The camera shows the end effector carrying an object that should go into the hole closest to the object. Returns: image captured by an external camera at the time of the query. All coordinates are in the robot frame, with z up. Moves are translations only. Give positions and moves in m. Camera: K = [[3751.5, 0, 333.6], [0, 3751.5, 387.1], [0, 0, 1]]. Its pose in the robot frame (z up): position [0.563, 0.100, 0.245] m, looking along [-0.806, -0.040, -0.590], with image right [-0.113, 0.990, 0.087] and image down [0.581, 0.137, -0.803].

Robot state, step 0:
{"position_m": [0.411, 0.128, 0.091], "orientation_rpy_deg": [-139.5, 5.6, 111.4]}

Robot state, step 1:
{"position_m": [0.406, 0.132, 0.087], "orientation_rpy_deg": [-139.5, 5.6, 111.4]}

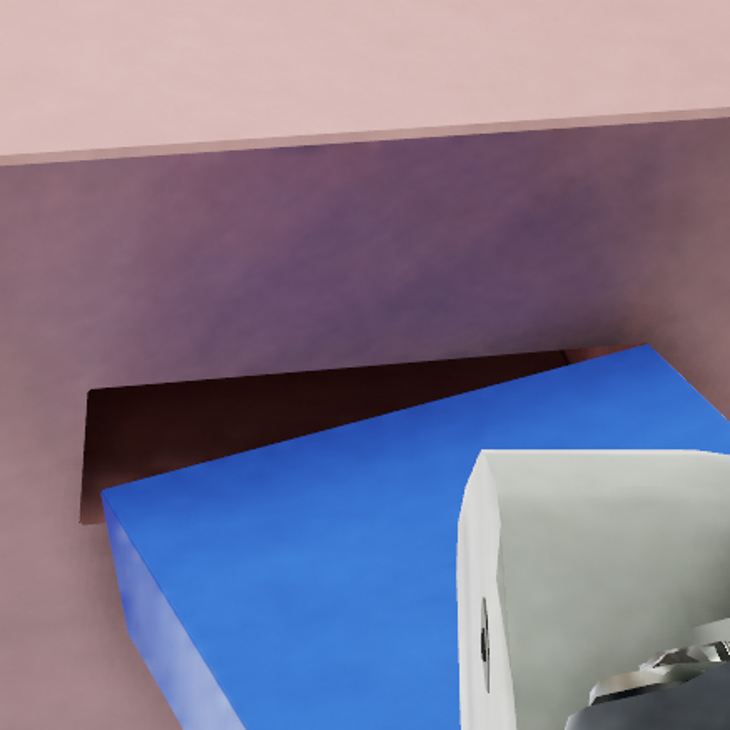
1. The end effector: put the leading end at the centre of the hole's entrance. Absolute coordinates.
[0.399, 0.129, 0.087]
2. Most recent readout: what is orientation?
[-139.5, 5.6, 111.4]
